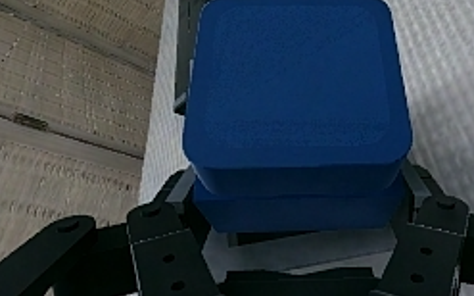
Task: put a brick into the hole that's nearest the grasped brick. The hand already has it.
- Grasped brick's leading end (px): (300, 153)
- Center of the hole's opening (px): (299, 162)
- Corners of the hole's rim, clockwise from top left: (220, 115), (353, 98), (394, 218), (227, 247)
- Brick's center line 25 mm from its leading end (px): (299, 124)
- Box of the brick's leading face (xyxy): [216, 88, 385, 233]
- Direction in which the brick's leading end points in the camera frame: [-0.02, 0.51, 0.86]
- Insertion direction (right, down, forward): [-0.02, 0.65, 0.76]
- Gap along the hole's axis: 7.8 mm
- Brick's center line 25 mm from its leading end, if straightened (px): (299, 114)
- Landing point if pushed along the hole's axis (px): (300, 164)
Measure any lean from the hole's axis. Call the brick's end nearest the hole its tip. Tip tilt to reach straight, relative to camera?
9.8° toward the camera.
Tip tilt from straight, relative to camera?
9.8° away from the camera.
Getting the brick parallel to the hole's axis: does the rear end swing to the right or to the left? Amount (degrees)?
Right, 0.4 degrees
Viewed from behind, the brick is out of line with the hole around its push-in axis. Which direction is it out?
Clockwise
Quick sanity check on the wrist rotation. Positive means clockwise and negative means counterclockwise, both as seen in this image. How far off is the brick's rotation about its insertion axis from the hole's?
8.9°
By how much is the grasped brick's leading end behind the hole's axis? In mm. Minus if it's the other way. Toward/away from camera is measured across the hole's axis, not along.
-0.9
